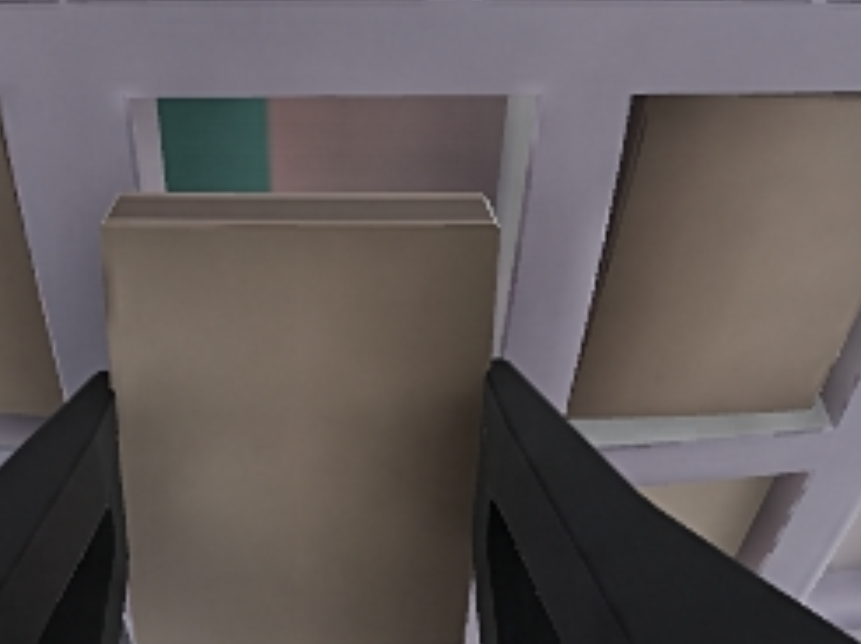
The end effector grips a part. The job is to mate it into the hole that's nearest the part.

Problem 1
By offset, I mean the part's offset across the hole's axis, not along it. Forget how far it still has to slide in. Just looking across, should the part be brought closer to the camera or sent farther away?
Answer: closer
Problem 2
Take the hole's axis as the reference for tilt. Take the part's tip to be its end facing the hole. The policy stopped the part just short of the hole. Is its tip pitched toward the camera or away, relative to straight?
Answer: Its tip is pitched away from the camera.
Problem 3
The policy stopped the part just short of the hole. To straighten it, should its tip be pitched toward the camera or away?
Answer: Its tip should be pitched toward the camera.
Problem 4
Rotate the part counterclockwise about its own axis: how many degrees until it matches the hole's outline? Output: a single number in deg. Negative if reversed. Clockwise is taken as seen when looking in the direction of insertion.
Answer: 1
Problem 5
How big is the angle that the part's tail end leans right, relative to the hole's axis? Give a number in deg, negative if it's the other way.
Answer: 0
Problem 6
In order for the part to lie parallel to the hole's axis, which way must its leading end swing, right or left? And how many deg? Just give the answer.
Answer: 0°
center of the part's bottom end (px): x=300, y=418
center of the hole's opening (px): x=332, y=305
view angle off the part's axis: 30°
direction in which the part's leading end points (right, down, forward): [0.01, -0.21, 0.98]
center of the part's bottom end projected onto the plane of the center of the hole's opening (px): x=302, y=348
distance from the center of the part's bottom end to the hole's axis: 0.8 cm
